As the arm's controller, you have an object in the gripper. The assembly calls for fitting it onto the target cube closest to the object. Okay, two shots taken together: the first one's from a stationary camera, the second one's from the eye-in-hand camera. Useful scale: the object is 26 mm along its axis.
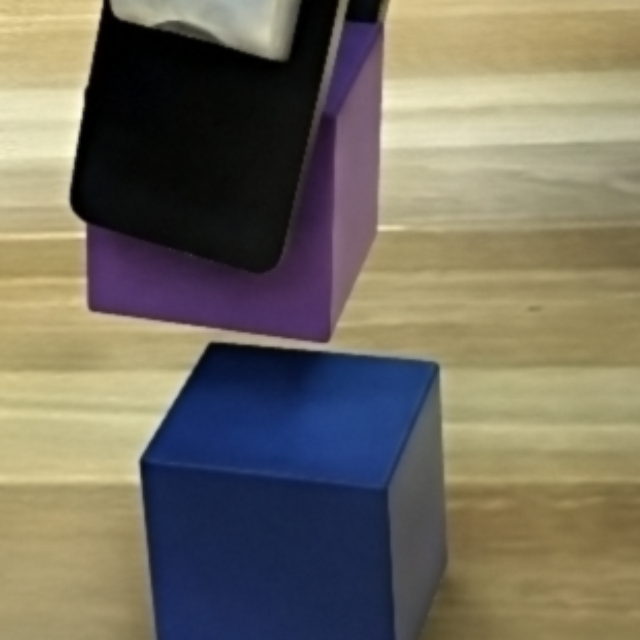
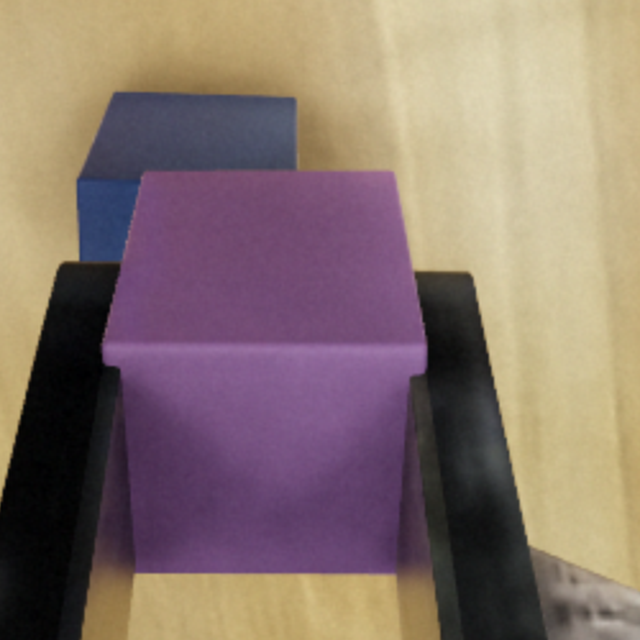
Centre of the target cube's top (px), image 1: [292, 407]
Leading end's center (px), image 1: [235, 273]
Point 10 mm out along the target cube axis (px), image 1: [286, 322]
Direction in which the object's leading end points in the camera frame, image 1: [0.04, 0.91, 0.40]
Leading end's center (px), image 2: [270, 271]
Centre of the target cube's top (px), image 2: [186, 279]
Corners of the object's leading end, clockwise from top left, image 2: [142, 167], [395, 167], [387, 365], [156, 365]
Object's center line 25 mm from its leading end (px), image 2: [266, 464]
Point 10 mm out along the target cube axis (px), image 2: [177, 333]
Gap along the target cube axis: 9.9 mm
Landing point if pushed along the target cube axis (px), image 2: [272, 221]
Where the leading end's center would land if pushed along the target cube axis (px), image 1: [242, 355]

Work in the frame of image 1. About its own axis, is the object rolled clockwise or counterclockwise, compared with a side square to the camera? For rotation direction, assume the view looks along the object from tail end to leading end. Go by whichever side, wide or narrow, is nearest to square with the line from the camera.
Clockwise

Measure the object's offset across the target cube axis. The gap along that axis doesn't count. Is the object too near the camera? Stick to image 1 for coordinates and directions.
No

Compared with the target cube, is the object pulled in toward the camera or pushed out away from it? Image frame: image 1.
Pushed out

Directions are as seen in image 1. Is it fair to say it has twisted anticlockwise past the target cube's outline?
Yes

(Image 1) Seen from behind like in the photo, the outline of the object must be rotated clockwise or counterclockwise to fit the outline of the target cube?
clockwise

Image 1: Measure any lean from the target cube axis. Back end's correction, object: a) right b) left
b

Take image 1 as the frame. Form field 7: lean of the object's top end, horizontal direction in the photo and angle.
Right, 4°

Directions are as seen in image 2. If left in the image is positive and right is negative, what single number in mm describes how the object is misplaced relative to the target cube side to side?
-9.2 mm

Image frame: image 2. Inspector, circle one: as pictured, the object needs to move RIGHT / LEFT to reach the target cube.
Left
